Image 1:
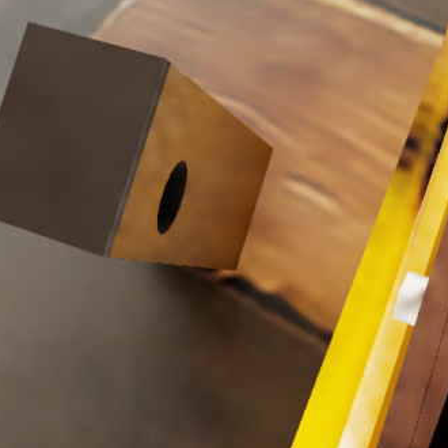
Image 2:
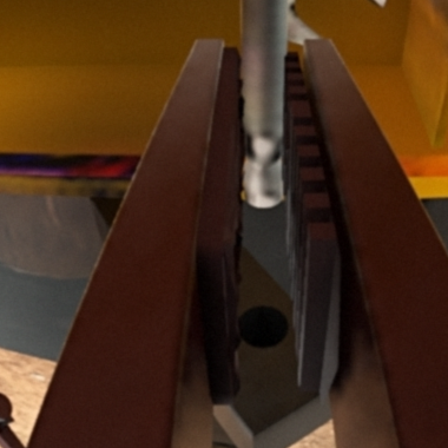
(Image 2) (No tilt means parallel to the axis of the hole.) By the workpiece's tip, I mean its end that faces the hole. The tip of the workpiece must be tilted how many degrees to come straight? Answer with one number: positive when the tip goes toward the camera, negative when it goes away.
-3°
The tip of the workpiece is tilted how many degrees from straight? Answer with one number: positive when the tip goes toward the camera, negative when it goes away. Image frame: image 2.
+3°
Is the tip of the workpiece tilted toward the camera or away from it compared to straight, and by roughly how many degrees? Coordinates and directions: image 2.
Toward the camera, 3°
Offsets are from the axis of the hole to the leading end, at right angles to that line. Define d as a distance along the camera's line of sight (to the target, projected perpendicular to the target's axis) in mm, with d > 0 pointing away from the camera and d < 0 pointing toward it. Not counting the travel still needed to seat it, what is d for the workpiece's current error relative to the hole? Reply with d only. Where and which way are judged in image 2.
5
